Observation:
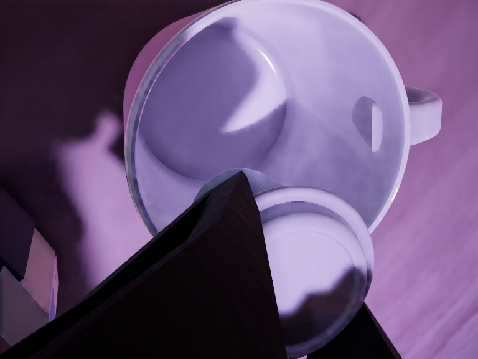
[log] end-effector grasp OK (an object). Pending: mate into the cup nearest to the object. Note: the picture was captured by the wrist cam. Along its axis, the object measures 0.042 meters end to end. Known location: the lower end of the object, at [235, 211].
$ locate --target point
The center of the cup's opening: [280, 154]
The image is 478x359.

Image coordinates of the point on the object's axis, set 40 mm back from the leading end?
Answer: [292, 288]
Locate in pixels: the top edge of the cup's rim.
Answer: [284, 1]
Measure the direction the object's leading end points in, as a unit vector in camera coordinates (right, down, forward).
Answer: [-0.28, -0.30, 0.91]
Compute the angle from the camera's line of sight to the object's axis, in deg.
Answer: 26.8°
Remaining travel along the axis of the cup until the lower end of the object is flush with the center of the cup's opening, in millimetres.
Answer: 1.2 mm
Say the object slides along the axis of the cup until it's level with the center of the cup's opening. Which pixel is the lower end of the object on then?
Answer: [234, 210]
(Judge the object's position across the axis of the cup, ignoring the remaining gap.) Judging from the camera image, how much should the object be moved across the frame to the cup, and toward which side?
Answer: 12.5 mm toward the right
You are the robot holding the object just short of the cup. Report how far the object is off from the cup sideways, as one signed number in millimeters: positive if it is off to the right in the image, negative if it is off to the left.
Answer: -12.5 mm
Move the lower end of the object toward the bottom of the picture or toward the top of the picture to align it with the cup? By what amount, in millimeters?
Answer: up, 14.2 mm
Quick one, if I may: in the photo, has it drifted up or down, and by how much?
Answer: Down, 14.2 mm
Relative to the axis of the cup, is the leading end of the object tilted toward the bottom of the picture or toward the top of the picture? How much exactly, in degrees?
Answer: up, 0.2°
